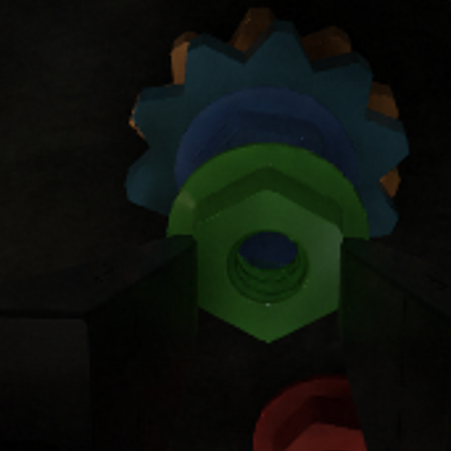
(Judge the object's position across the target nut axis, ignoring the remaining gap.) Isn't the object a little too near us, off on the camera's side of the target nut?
No
